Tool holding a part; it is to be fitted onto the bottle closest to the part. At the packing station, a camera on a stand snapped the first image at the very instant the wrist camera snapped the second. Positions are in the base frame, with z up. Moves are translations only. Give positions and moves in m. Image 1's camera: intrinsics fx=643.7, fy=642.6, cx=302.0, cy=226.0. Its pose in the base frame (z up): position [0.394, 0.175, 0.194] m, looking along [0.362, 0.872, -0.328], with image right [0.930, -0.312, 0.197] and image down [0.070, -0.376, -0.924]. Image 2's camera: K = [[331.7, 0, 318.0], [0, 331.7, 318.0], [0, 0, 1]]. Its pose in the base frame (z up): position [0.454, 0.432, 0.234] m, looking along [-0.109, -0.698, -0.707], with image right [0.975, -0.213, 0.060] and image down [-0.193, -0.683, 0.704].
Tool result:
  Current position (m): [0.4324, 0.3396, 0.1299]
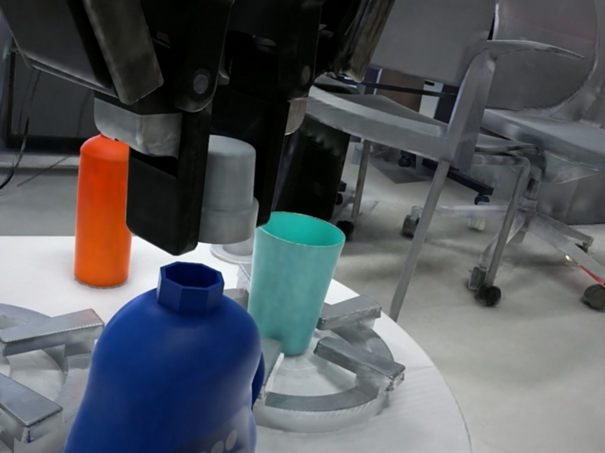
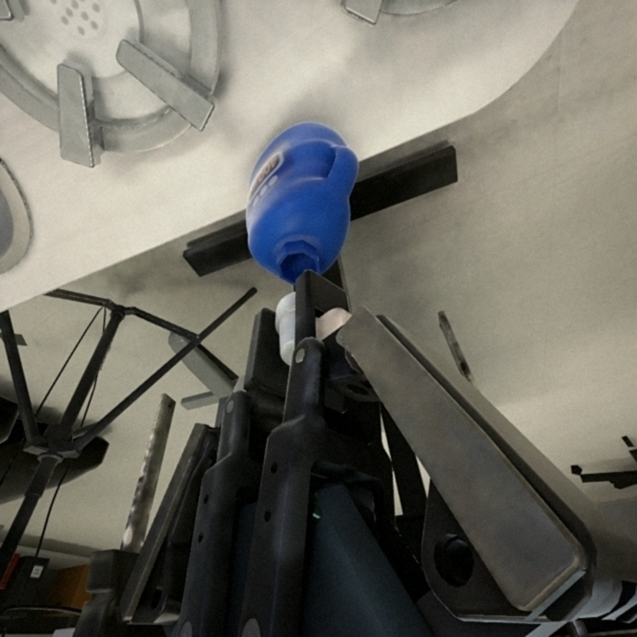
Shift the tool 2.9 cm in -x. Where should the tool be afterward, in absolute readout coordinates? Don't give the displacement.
[0.4034, 0.3396, 0.1299]
